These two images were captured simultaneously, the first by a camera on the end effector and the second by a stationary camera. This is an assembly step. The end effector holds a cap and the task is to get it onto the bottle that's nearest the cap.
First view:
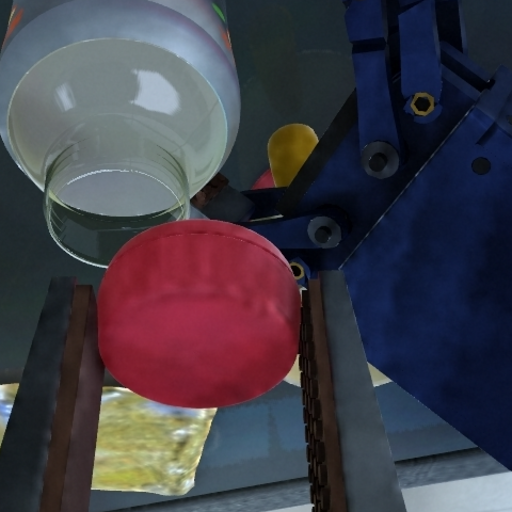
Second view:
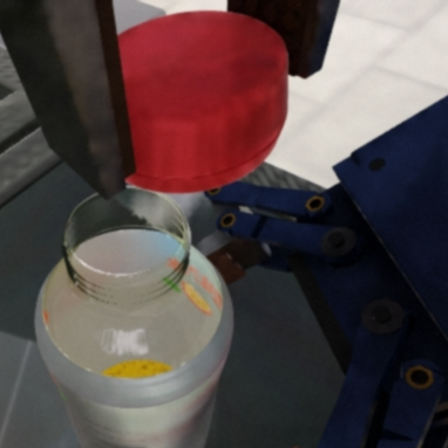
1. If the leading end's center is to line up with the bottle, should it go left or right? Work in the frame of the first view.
left
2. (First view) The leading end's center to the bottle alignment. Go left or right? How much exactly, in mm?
16.8 mm left
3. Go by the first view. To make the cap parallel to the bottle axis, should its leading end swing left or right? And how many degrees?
4° left
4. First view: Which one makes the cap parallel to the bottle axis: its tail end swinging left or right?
right
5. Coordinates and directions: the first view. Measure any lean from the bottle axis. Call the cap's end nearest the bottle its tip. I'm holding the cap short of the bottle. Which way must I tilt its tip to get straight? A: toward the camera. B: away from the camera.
A
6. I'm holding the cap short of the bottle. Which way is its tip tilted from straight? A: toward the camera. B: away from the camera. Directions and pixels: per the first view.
B
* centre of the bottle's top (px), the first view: (117, 221)
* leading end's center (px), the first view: (200, 285)
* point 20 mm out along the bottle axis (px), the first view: (115, 293)
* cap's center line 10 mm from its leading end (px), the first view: (199, 323)
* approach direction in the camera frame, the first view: [-0.06, -0.78, 0.62]
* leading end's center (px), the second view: (185, 136)
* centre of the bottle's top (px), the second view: (124, 228)
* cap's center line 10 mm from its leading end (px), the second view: (183, 94)
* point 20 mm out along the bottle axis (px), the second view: (118, 161)
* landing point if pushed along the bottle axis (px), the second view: (182, 198)
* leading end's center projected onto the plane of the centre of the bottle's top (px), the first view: (195, 220)
